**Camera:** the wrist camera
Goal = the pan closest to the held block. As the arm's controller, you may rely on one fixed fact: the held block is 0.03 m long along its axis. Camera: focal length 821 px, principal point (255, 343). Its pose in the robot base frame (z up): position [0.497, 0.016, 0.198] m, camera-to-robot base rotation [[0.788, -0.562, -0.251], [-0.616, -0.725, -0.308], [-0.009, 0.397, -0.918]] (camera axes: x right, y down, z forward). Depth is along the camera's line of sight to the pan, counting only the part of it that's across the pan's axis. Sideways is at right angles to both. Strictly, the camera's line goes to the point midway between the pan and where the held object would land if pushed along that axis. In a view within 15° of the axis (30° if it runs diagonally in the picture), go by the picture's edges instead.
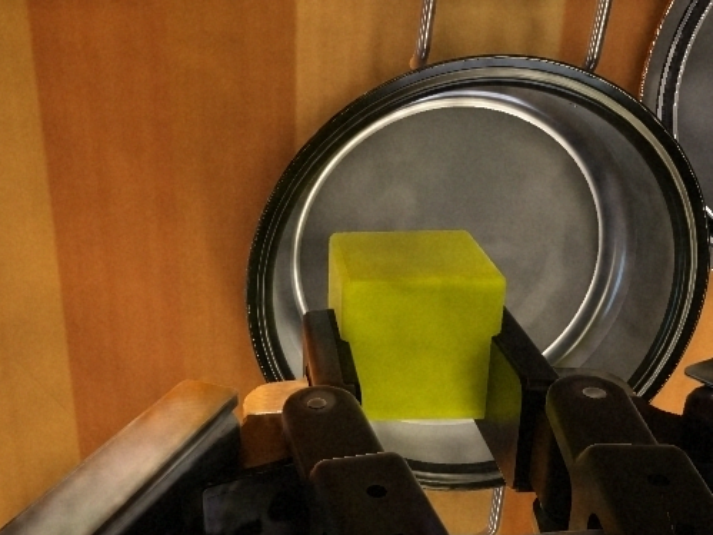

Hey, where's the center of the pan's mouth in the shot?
(475, 297)

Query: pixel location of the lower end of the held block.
(395, 294)

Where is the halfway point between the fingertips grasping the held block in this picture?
(401, 343)

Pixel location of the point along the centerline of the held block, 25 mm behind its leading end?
(416, 343)

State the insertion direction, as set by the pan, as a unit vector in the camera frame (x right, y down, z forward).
[0.01, -0.40, 0.92]

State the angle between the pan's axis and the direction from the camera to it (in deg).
24.6°

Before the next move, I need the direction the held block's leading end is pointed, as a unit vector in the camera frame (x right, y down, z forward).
[-0.01, -0.42, 0.91]

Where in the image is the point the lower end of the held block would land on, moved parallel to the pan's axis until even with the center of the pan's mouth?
(393, 291)

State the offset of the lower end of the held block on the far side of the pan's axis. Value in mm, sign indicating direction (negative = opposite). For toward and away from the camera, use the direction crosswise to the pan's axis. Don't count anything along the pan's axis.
-10.5

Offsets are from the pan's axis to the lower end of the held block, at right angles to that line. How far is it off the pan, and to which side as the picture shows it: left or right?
14.5 mm to the left

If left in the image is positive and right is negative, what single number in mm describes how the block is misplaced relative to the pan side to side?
+14.5 mm

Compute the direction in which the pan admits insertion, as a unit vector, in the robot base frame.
[0.00, 0.00, -1.00]

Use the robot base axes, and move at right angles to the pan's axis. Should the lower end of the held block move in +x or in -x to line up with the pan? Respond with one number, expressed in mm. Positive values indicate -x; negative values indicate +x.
-13.2

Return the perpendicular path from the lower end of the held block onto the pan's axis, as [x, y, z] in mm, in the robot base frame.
[13.2, -12.1, 0.0]

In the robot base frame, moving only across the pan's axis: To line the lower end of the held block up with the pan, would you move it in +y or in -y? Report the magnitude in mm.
-y, 12.1 mm

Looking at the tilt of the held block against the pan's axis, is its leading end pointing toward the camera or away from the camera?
toward

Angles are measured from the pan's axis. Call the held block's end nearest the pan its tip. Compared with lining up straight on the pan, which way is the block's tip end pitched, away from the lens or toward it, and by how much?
Toward the lens, 1.8°

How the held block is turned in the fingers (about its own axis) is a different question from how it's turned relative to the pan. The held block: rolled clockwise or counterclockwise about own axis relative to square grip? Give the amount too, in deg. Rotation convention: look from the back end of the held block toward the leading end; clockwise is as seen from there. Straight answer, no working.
clockwise, 1.2°
